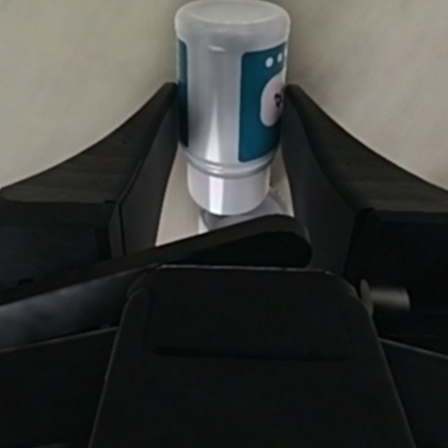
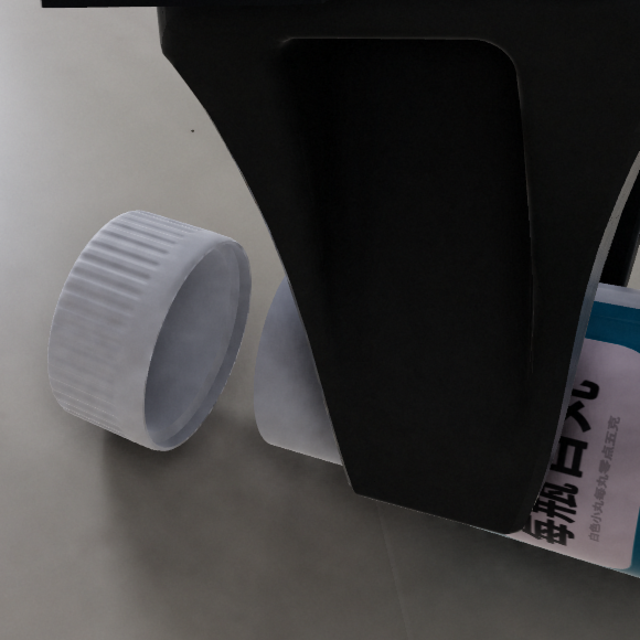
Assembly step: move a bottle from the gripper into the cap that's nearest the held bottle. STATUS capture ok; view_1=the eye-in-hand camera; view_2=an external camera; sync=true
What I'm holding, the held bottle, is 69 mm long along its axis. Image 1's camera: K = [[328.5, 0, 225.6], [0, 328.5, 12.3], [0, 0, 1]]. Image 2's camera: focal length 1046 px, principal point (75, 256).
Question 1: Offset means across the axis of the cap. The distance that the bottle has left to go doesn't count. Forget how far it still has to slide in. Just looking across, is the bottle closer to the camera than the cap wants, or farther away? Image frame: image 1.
closer
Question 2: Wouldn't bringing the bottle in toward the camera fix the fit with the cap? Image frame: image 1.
No
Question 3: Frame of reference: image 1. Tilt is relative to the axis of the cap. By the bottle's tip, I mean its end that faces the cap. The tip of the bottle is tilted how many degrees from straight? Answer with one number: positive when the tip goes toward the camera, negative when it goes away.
-7°
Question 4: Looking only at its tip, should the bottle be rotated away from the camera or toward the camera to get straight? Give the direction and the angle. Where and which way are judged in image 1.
Toward the camera, 7°
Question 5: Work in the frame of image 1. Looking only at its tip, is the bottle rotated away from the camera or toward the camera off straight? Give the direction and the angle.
Away from the camera, 7°
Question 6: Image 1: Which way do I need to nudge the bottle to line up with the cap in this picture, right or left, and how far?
Right, 7 mm
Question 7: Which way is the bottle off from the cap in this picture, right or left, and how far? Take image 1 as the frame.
Left, 7 mm
